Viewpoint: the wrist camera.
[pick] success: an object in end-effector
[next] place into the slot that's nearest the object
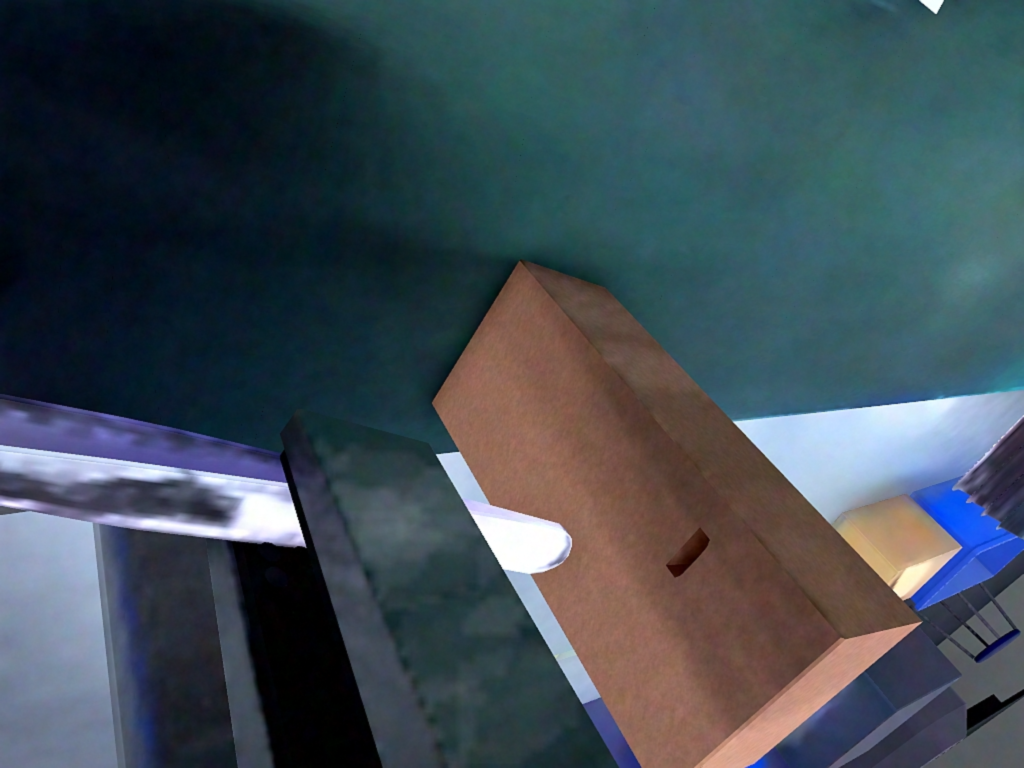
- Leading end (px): [562, 553]
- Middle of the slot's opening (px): [688, 554]
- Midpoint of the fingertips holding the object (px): [328, 507]
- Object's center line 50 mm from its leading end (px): [307, 505]
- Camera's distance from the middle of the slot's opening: 15.1 cm
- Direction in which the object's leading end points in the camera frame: [0.72, 0.27, 0.64]

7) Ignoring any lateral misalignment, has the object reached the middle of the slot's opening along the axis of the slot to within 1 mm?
No
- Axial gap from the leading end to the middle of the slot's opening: 29.8 mm
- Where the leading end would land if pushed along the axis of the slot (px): [663, 550]

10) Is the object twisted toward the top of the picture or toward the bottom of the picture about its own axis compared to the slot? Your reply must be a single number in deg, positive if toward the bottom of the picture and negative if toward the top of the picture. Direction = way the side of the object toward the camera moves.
-2

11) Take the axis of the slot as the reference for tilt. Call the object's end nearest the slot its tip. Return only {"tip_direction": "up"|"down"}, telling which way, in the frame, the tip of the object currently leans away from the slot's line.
{"tip_direction": "down"}

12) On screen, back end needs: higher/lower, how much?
Lower, 8°

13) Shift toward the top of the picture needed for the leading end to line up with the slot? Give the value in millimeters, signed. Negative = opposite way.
-0.9

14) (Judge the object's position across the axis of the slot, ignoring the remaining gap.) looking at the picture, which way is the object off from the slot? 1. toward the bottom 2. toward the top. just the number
2

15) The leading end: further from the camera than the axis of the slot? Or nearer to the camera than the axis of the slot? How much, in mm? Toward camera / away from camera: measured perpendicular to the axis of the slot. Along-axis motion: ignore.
Further, 5.8 mm

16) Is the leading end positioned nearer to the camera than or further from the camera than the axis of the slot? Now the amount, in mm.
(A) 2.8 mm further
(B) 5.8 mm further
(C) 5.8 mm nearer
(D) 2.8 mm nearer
B

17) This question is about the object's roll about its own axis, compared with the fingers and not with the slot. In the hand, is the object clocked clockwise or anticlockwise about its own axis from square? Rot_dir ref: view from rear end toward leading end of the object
Anticlockwise
